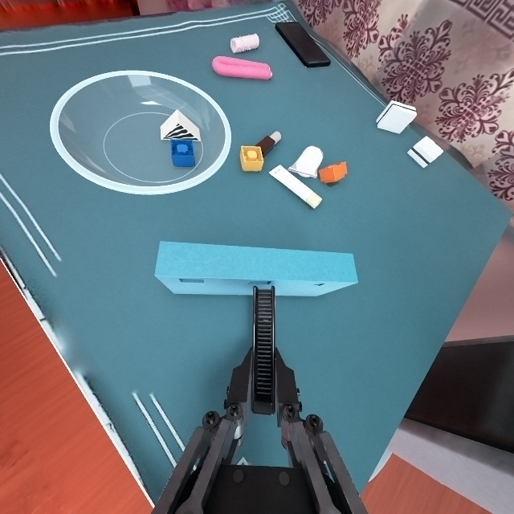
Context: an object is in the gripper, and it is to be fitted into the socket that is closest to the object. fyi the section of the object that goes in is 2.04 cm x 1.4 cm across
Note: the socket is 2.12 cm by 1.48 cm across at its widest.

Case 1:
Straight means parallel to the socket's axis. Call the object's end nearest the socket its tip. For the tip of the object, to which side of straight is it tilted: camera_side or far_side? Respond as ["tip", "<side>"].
["tip", "camera_side"]
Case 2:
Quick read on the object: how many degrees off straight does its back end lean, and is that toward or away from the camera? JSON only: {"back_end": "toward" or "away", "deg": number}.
{"back_end": "away", "deg": 6}
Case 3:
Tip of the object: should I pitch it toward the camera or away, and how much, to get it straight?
Away, 6°
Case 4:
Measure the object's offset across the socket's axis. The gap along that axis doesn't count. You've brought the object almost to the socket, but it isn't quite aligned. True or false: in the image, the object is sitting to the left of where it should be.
False
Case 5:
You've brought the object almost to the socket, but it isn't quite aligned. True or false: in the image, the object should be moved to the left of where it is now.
True
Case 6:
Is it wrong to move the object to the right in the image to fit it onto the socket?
Yes
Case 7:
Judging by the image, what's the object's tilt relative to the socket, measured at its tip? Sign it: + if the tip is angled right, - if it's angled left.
2°
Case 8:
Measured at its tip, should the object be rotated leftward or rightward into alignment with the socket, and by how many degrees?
Leftward, 2°
